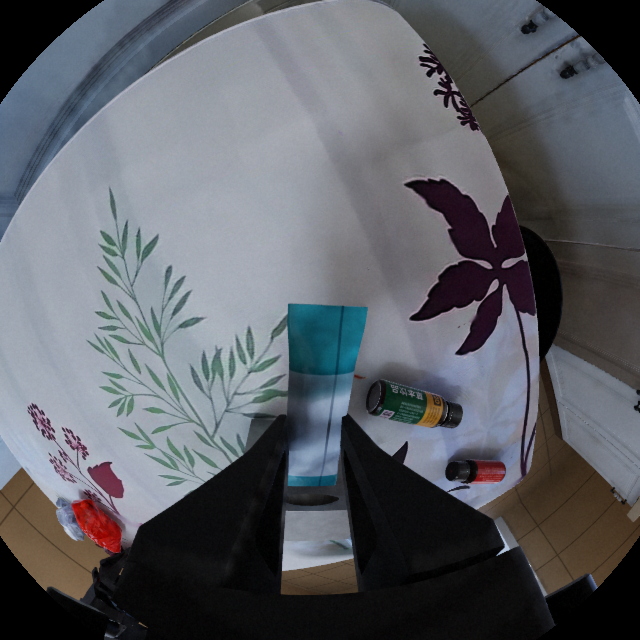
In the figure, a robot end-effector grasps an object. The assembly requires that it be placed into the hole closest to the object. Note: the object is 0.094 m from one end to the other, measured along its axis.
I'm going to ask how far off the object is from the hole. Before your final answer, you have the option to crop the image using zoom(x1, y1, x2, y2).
zoom(160, 290, 440, 570)
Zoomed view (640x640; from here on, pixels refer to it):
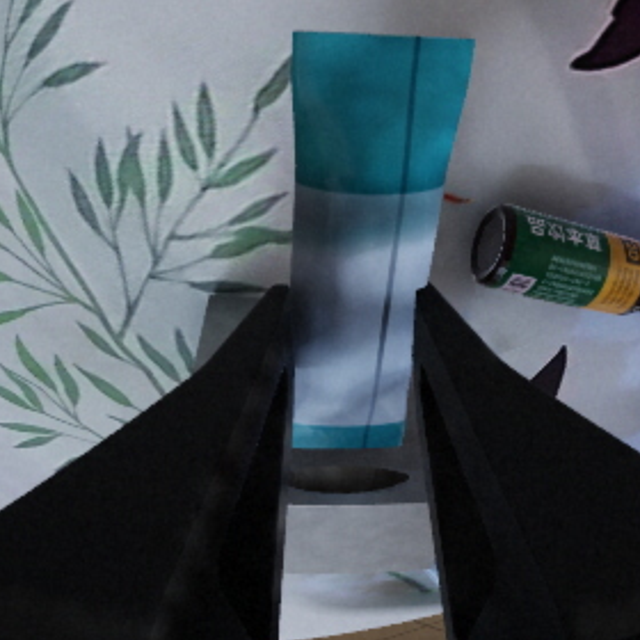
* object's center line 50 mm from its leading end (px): (361, 283)
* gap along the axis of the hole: 8.7 mm
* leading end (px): (343, 447)
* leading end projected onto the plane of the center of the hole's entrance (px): (340, 469)
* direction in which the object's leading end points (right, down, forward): [-0.08, 0.93, 0.35]
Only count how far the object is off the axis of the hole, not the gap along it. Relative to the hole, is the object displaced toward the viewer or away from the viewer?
Away from the viewer
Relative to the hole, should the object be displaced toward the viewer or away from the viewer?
Toward the viewer
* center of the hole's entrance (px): (342, 479)
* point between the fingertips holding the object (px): (351, 309)
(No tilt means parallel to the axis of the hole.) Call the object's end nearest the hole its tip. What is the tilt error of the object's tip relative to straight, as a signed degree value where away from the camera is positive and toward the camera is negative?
+5°
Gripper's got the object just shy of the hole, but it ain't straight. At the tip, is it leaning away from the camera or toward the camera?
Away
